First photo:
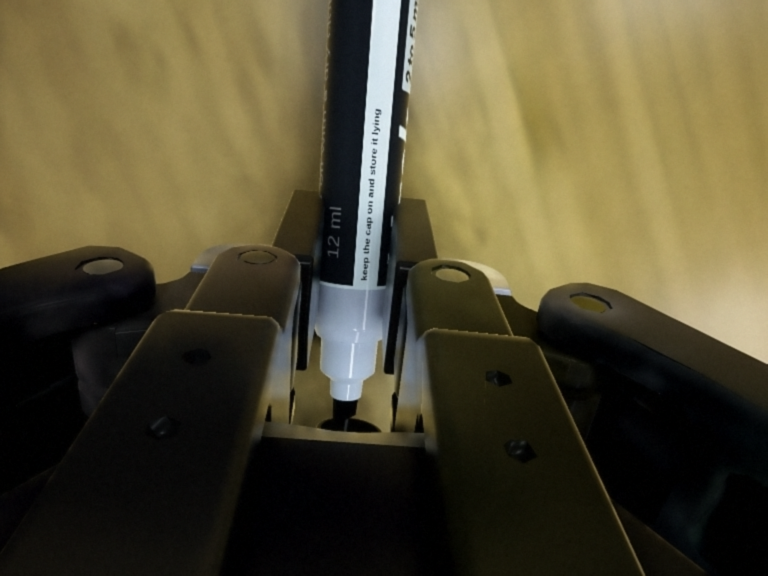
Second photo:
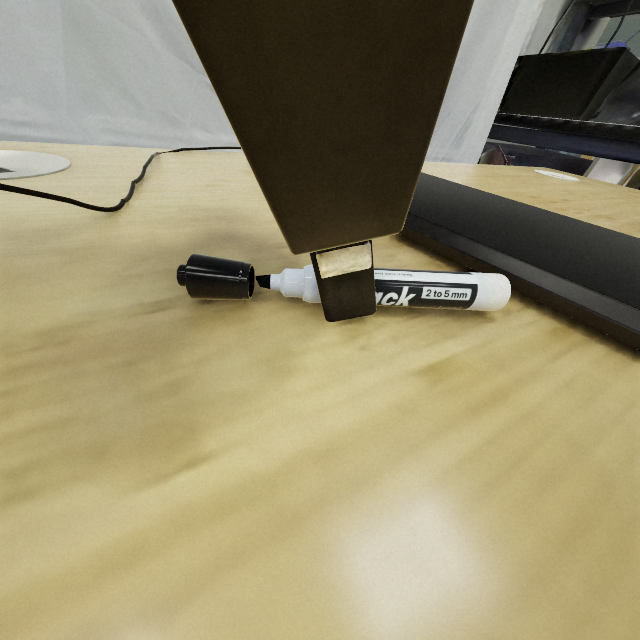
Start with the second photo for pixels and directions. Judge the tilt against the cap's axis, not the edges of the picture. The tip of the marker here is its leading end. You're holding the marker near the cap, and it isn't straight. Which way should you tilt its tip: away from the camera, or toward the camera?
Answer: away
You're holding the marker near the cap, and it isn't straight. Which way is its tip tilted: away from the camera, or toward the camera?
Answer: toward
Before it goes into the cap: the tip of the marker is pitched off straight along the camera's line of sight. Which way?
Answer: Toward the lens
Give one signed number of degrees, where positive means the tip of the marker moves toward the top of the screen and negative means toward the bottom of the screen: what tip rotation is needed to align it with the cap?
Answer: 3
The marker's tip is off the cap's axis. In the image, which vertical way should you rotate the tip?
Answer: Up
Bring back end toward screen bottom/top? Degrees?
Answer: Toward screen bottom, 3°
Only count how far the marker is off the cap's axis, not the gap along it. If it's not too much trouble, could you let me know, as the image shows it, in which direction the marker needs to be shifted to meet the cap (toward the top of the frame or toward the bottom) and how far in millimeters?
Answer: Toward the bottom of the frame, 1.0 mm
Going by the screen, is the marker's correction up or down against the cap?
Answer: The correction is down on the screen.
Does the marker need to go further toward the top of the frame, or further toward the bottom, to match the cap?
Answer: Further toward the bottom
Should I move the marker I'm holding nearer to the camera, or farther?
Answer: I should move it nearer.
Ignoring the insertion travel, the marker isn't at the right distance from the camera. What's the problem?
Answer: It's too far from the camera.
